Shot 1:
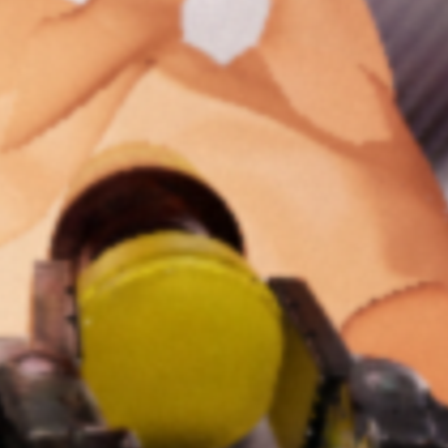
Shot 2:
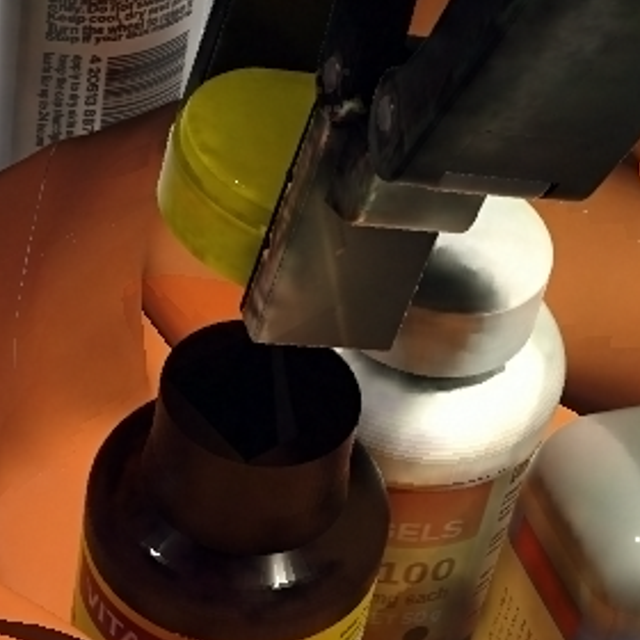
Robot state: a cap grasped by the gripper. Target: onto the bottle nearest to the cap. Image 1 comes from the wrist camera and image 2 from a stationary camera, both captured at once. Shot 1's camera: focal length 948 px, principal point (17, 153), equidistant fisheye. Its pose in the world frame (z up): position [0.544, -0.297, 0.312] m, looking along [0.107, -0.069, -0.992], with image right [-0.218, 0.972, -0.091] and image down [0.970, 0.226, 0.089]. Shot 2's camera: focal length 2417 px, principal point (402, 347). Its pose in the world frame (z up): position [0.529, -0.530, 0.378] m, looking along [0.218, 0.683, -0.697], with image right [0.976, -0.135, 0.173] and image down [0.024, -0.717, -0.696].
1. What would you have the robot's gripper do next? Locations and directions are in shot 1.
Tilt the cap's tail end 4 degrees left and 10 degrees up in the image, pivoting on its leading end. Then guide it straight on.
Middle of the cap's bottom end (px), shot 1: (166, 334)
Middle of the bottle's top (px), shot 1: (153, 290)
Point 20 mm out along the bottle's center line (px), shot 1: (157, 313)
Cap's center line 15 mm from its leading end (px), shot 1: (178, 373)
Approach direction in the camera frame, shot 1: [0.09, -0.09, 0.99]
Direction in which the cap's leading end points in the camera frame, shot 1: [0.01, -0.26, 0.97]
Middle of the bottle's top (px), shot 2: (261, 391)
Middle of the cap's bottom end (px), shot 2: (291, 221)
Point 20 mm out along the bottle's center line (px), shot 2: (279, 299)
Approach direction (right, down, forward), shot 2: [-0.17, 0.70, 0.70]
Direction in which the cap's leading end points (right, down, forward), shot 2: [-0.30, 0.76, 0.57]
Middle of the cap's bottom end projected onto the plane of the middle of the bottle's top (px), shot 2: (259, 387)
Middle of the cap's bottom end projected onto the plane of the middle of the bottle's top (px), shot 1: (156, 290)
